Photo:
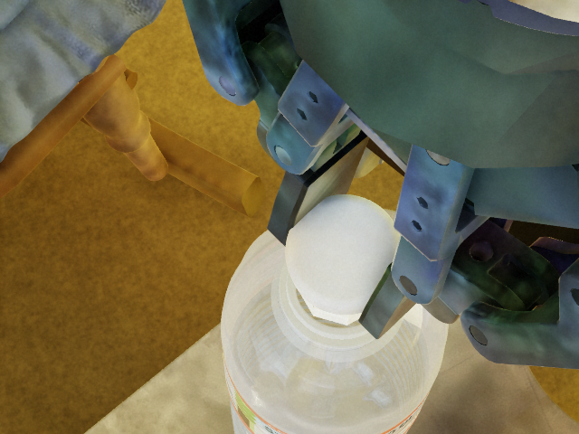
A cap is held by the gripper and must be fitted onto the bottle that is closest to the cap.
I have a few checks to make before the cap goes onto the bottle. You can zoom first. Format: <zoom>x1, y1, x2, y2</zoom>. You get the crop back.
<zoom>280, 190, 450, 360</zoom>
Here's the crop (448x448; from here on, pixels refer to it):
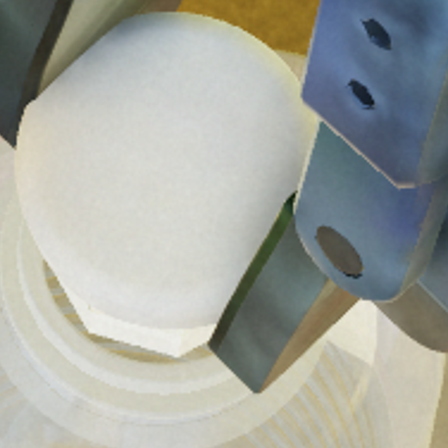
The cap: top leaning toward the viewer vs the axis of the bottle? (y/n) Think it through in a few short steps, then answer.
If it were straight, the cap would be seen about 18° from end-on
It's seen about 10° from end-on
Its top leans 18 - 10 = 8° toward the viewer, so its lower end points away from the viewer
Answer: Yes
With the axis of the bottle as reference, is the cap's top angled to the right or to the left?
Left
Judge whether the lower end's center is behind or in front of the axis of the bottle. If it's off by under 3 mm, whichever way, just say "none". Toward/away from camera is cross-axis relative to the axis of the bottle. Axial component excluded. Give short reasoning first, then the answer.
Lower end at [174, 178], bottle at [166, 220]
Gap along the axis ≈ 13.0 mm
Pushed straight on, it lands at [167, 219]
Its miss has a component of 1.2 px away from the viewer
Scale that way ≈ 10.05 px/mm
Offset = 1.2 / 10.05 = 0.1 mm
Answer: none
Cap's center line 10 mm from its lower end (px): [167, 159]
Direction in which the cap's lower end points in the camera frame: [0.10, 0.19, 0.98]
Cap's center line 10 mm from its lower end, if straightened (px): [180, 144]
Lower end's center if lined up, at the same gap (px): [173, 179]
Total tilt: 10 degrees
